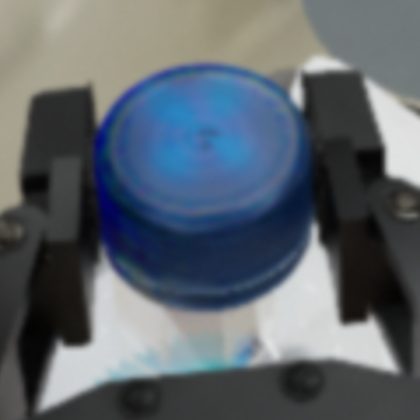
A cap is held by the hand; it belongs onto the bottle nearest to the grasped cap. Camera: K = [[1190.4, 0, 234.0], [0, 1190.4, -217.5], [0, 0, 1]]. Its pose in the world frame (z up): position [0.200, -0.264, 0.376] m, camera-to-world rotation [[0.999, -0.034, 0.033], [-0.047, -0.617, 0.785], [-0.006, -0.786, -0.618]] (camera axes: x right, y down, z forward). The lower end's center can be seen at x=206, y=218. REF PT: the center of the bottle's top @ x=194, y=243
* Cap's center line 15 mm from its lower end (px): x=203, y=147
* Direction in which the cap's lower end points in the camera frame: [0.02, 0.86, 0.52]
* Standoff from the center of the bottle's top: 9.3 mm
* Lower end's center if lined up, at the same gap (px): x=192, y=208
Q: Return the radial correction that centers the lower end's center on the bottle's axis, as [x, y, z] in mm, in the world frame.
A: [-2.0, 1.7, 0.0]
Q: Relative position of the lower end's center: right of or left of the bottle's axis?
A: Right
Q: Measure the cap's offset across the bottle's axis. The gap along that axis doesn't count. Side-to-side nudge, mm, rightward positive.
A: -2.0 mm
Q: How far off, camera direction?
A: 1.8 mm too close to the camera.
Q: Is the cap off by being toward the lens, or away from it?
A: Toward the lens, 1.8 mm.
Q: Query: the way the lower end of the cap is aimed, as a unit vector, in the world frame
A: [0.01, -0.12, -0.99]
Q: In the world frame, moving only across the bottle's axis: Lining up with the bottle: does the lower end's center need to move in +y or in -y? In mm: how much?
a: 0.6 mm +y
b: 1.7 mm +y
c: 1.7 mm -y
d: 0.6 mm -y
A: b
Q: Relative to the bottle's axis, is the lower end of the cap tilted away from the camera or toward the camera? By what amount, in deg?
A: Toward, 7°
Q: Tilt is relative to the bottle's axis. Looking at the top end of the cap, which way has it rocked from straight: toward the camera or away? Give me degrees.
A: Away from the camera, 7°
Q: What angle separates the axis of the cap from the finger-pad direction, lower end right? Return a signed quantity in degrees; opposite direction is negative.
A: 0
